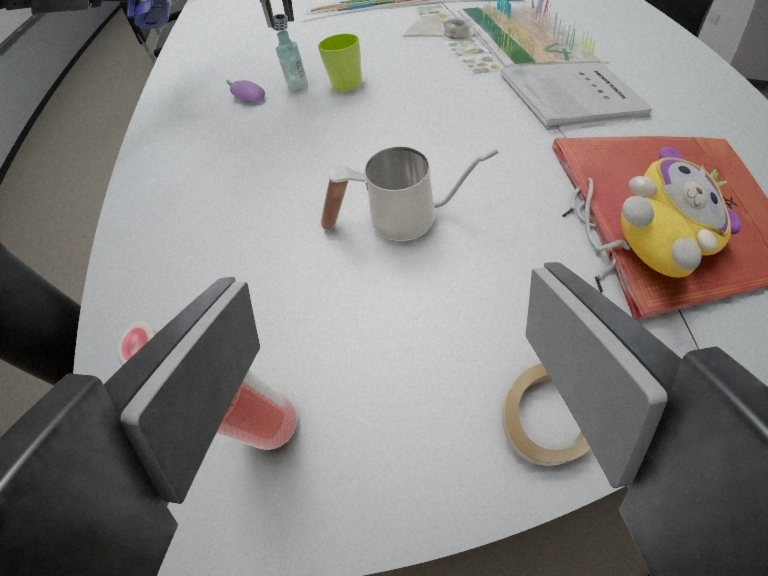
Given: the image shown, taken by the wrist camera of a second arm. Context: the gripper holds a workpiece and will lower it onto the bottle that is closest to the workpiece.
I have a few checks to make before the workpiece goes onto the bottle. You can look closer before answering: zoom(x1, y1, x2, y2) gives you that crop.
zoom(250, 0, 350, 100)
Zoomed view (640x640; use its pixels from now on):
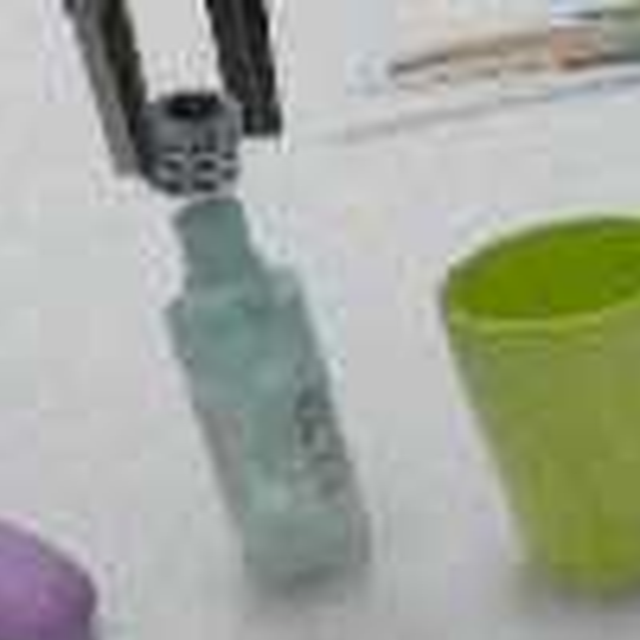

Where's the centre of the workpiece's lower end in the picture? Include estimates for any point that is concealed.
(192, 174)

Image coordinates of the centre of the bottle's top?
(205, 209)

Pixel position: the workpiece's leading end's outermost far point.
(187, 150)

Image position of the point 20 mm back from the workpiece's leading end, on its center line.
(193, 116)

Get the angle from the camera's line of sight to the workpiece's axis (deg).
58°

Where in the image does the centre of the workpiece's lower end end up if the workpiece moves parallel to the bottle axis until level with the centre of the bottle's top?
(203, 210)

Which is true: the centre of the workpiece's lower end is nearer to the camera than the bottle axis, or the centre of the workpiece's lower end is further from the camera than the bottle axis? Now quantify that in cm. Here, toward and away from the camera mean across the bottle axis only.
Can't tell exactly from this view: probably between 1.5 cm nearer and 0.7 cm further. A closer look or another angle would help.

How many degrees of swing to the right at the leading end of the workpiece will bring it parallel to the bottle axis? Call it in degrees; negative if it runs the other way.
14

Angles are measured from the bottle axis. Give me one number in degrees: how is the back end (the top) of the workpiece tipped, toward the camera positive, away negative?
+13°
